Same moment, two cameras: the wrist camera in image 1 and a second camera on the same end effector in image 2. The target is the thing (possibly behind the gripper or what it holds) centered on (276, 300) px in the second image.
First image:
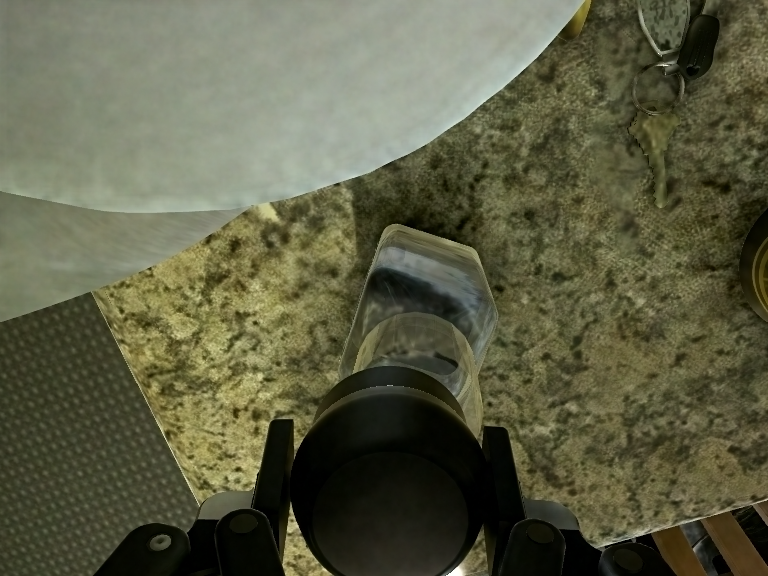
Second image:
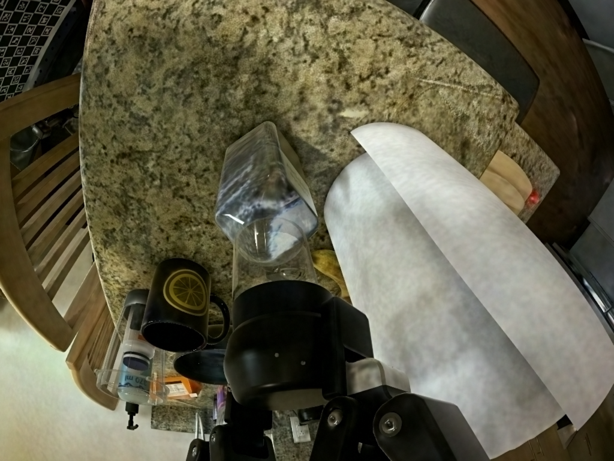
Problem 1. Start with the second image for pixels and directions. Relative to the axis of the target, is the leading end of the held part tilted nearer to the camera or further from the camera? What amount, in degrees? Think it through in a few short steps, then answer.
Leading end at [283, 310]
30 mm back along its center line: [290, 372]
If it were straight, that would be at [293, 371]
The difference has a component of 0.9 px further from the camera
At about 0.81 px/mm, that's 0.9 / 0.81 = 1.1 mm
Its back end leans asin(1.1 / 30) = 2° that way, so its leading end points nearer to the camera
=> nearer, 2°
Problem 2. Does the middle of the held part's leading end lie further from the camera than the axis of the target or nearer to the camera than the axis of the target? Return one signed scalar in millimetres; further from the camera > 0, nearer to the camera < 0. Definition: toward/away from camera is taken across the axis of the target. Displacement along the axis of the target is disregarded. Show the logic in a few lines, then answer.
The second image: leading end at [283, 310], target at [276, 300]
The first image: leading end at [389, 438], target at [413, 415]
Let g be the gap along the axis, d the offset away from the second image's camera, and s the offset to the right in the second image
s ≈ 3.0 mm
In the second image it looks 4.9 mm out along the axis: 0.82 g + 0.57 d - 0.01 s = 4.9
In the first image it looks 7.0 mm out along the axis: 0.44 g - 0.62 d - 0.65 s = 7.0
Solving: g = 10.7 mm, d = -6.8 mm
=> -6.8
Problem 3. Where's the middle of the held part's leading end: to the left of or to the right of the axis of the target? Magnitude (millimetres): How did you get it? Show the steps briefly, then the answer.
Leading end at [283, 310], target at [276, 300]
Gap along the axis ≈ 10.8 mm
Pushed straight on, it lands at [281, 292]
Its miss has a component of 6.0 px to the right
Scale that way ≈ 2.03 px/mm
Offset = 6.0 / 2.03 = 3.0 mm
=> right, 3.0 mm
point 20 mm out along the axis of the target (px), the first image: [412, 446]
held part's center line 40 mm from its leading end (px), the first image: [390, 515]
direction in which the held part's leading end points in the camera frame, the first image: [0.00, -0.27, 0.96]
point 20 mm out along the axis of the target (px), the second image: [280, 335]
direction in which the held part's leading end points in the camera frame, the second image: [-0.13, -0.68, 0.73]
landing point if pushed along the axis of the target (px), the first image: [391, 422]
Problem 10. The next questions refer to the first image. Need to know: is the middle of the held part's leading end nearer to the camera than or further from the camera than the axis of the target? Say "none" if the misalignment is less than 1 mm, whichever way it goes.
further
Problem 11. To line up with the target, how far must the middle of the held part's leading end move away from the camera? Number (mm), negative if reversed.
-2.8
